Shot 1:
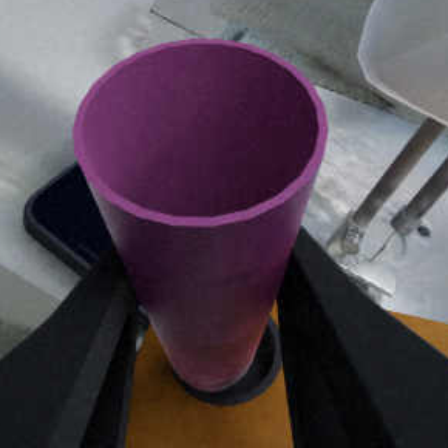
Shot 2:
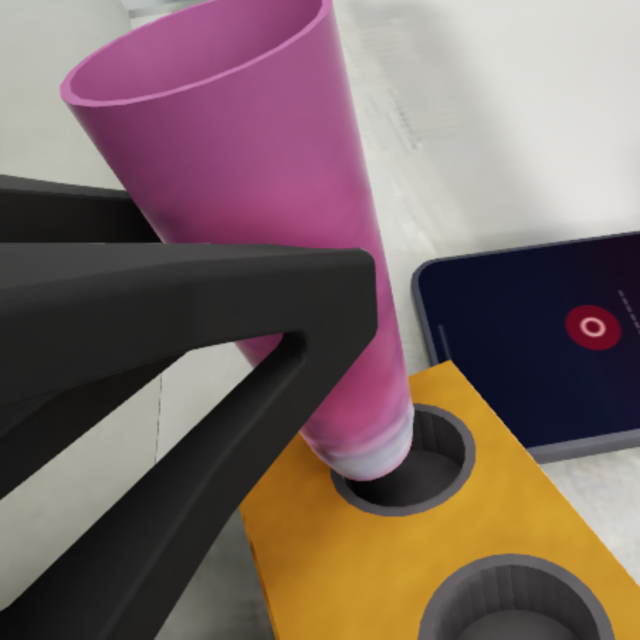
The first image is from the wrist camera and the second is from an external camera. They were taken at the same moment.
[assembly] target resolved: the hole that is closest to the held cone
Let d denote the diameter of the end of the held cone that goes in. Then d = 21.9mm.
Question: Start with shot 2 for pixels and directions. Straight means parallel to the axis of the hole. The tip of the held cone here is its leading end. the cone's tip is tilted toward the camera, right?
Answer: no
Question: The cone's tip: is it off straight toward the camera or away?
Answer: Away, by 6°.
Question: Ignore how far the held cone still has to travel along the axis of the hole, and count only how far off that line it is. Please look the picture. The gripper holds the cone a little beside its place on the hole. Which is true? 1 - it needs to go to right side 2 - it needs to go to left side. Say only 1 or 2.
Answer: 1
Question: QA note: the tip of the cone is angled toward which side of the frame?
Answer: Right
